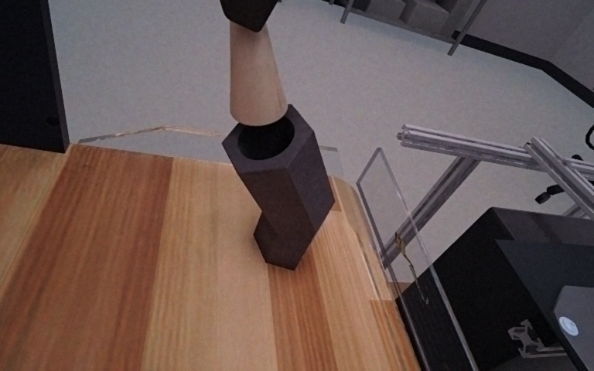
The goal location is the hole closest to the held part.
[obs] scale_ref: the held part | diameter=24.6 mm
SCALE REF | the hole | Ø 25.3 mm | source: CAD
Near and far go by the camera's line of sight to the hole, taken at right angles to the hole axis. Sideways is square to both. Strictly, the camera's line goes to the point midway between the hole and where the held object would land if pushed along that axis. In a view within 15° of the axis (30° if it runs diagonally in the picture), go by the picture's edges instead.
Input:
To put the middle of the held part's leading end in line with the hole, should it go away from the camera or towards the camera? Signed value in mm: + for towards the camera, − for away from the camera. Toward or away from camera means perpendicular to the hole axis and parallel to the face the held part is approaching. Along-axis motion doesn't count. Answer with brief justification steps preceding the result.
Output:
Leading end at (259, 108), hole at (265, 136)
Gap along the axis ≈ 6.4 mm
Pushed straight in, it lands at (263, 118)
Its miss has a component of 16.6 px away from the camera
Scale that way ≈ 1.57 px/mm
Offset = 16.6 / 1.57 = 10.6 mm
So: 10.6
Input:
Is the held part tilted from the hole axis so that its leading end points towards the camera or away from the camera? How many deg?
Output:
1 degree towards
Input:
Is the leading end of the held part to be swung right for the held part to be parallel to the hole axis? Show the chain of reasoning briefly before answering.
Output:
Leading end at (259, 108)
30 mm back along its center line: (250, 40)
If it were straight, that would be at (231, 46)
The difference has a component of 20.3 px right
At about 2.79 px/mm, that's 20.3 / 2.79 = 7.3 mm
Its back end leans asin(7.3 / 30) = 14° that way, so its leading end points left
So: yes
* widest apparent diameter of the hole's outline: 60 px
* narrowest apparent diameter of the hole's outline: 41 px
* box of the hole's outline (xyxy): [237, 114, 294, 160]
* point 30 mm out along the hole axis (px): (238, 79)
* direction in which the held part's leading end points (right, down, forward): [0.02, 0.65, 0.76]
